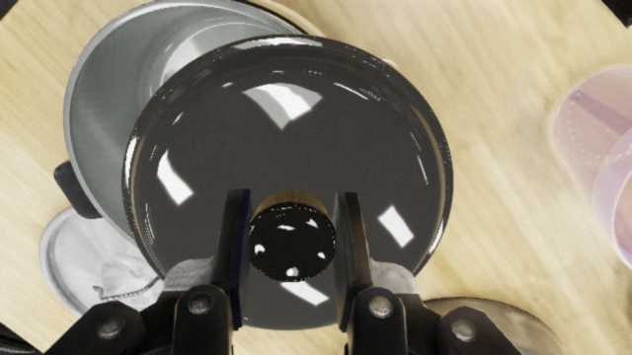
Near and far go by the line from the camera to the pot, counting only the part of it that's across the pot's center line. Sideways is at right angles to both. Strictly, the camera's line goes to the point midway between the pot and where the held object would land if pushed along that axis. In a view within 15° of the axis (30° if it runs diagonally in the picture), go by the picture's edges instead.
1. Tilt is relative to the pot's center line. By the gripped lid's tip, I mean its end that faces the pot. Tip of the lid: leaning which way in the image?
Left

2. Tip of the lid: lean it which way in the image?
Right

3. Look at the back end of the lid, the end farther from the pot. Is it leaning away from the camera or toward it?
Toward it

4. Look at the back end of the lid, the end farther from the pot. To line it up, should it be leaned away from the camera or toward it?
Away

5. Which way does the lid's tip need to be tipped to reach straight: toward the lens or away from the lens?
Toward the lens, by 6°.

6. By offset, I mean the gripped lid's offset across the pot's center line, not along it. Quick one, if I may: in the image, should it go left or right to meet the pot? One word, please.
left

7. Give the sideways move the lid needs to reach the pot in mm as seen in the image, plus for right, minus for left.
-33.6 mm
